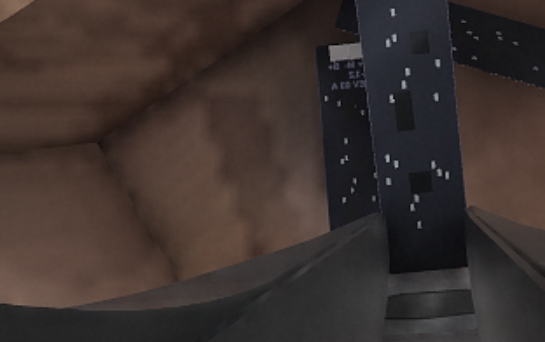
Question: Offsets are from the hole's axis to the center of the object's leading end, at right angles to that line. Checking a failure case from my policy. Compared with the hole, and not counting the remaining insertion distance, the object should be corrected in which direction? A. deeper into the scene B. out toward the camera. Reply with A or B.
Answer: B
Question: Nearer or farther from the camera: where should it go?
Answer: nearer
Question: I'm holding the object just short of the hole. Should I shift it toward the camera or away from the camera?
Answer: I should shift it toward the camera.
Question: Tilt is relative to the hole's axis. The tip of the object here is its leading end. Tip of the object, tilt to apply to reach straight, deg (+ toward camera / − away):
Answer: -4.7°
